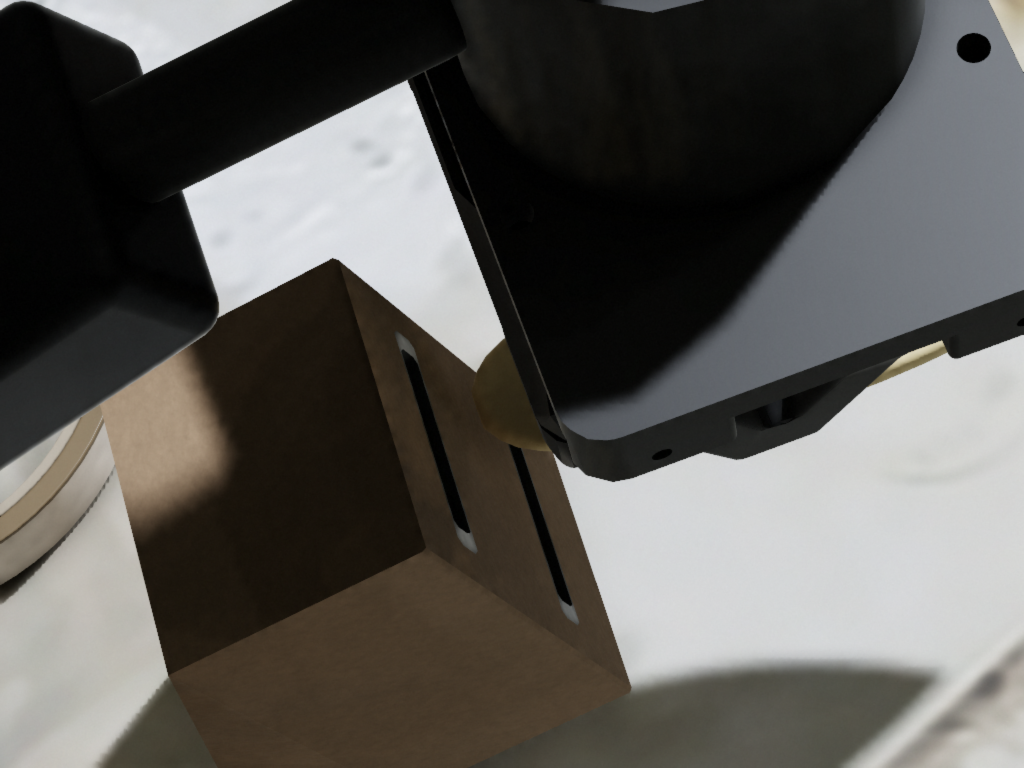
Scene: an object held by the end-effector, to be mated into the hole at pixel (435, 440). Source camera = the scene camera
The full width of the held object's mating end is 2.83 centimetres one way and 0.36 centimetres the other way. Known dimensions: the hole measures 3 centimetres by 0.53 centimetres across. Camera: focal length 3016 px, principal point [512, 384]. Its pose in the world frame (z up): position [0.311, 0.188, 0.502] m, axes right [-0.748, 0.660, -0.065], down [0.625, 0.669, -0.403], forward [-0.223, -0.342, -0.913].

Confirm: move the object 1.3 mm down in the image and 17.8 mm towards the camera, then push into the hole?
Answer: Not yet. Tilt the object's back end 9° up in the image and 19° towards the camera, pivoting on its leading end. Then make that move, and push it straight in.

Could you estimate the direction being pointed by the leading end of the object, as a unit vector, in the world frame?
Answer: [0.92, -0.39, 0.01]

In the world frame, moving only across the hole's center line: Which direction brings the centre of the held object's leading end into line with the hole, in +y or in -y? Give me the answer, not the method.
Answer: +y

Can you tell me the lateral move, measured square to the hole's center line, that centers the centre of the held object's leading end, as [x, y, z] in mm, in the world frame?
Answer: [8.4, 5.7, 14.7]

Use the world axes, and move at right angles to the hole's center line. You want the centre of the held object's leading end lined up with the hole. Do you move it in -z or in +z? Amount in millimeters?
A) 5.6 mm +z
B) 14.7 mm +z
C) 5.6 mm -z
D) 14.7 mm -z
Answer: B
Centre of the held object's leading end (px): [477, 409]
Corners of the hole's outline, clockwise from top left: [399, 346], [416, 359], [471, 536], [455, 524]
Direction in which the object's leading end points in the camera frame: [-0.95, 0.31, -0.08]
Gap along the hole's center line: 2.7 mm
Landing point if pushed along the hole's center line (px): [461, 417]
